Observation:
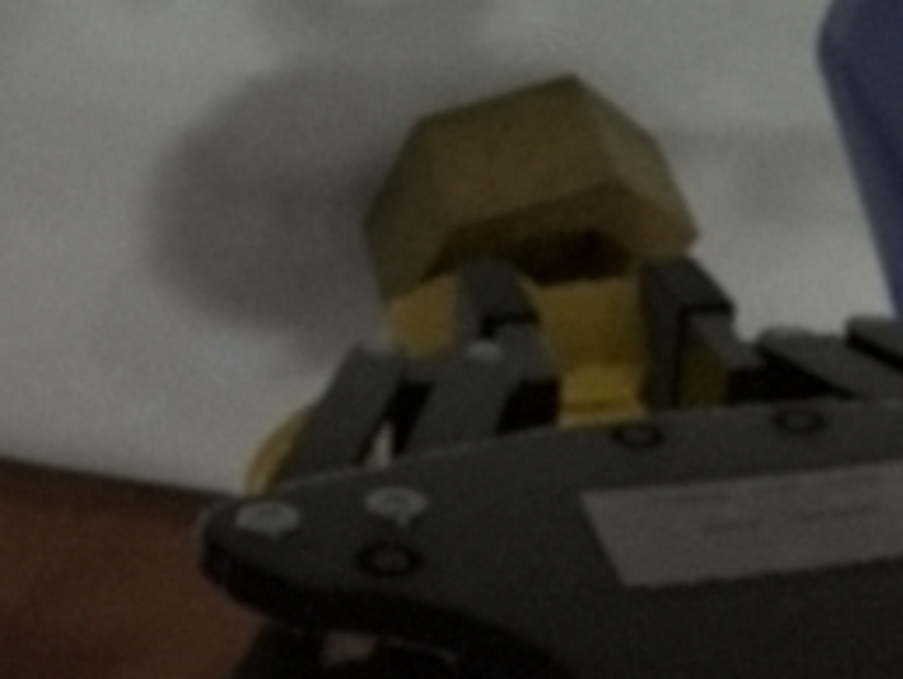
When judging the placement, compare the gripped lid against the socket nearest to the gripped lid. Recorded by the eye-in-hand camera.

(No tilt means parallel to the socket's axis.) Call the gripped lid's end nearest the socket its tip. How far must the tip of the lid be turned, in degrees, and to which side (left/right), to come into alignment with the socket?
4.0 degrees, left
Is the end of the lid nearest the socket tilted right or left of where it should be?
right
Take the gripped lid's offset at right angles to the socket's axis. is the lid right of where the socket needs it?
no
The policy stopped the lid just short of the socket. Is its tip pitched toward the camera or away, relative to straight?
Its tip is pitched toward the camera.
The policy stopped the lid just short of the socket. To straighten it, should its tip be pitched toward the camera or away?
Its tip should be pitched away from the camera.
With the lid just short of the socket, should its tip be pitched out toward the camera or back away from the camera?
Back away from the camera
